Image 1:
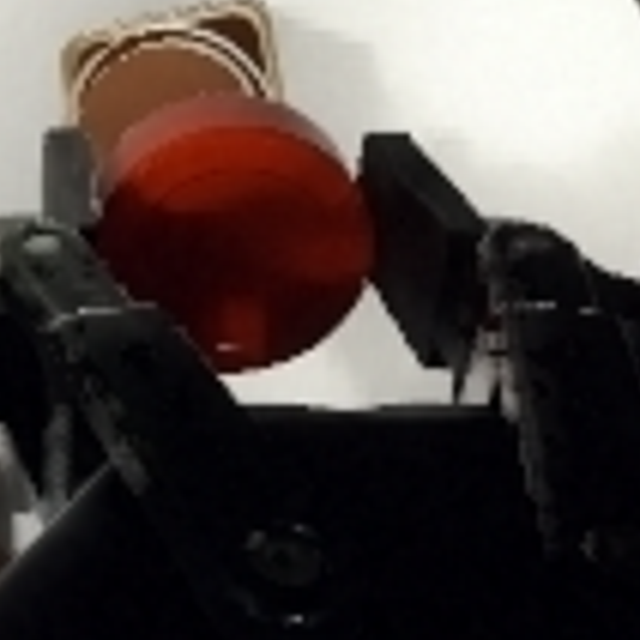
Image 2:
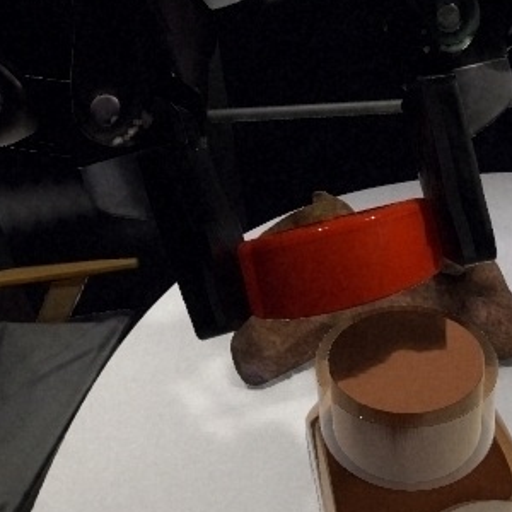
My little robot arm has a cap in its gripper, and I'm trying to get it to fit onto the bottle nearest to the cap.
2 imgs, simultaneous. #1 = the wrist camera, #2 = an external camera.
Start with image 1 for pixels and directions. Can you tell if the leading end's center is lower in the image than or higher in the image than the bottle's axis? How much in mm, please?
11.5 mm lower
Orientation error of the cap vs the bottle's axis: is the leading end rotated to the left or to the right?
Left
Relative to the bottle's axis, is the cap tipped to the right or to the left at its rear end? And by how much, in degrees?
9° right
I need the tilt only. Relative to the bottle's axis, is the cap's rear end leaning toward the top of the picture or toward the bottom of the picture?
Down
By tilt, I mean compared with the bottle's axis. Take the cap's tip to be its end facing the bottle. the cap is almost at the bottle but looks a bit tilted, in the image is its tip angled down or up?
its tip is angled up.
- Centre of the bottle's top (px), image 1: [167, 137]
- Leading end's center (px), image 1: [222, 216]
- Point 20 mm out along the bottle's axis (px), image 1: [157, 154]
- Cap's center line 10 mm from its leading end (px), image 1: [231, 245]
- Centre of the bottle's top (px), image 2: [404, 350]
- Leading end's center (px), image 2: [349, 282]
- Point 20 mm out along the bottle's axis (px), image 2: [401, 264]
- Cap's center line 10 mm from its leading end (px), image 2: [339, 240]
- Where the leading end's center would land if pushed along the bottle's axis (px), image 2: [353, 325]
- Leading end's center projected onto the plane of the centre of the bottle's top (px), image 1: [224, 202]
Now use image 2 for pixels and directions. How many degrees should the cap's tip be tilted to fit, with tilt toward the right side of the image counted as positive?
-11°
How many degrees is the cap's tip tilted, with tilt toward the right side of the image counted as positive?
11°
